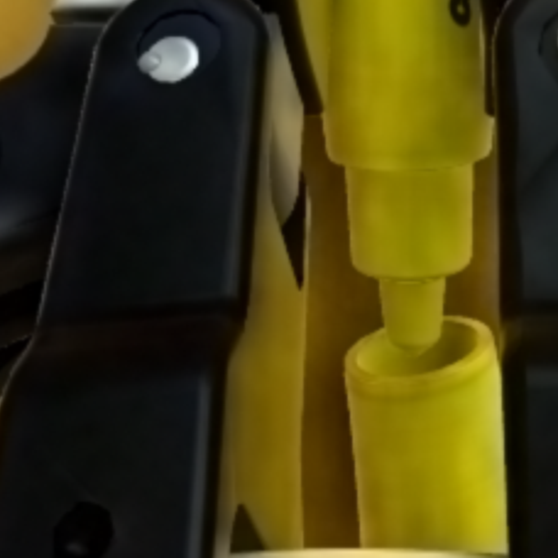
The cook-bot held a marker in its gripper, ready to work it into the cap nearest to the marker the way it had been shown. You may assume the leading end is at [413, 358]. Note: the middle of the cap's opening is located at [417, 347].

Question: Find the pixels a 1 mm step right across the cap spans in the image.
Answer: 10.0

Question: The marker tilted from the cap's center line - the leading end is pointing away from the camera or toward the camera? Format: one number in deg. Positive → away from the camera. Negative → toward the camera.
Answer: -1

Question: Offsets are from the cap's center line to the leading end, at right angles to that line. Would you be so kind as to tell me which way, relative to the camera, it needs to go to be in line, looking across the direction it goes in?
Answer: Away from the camera

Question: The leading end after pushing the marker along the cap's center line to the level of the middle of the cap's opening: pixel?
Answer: [417, 385]

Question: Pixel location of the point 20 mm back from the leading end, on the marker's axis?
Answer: [409, 143]

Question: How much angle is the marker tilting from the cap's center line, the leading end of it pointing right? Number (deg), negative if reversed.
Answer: -8

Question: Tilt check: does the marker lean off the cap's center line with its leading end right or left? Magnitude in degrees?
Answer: 8° left

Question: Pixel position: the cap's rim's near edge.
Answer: [422, 374]
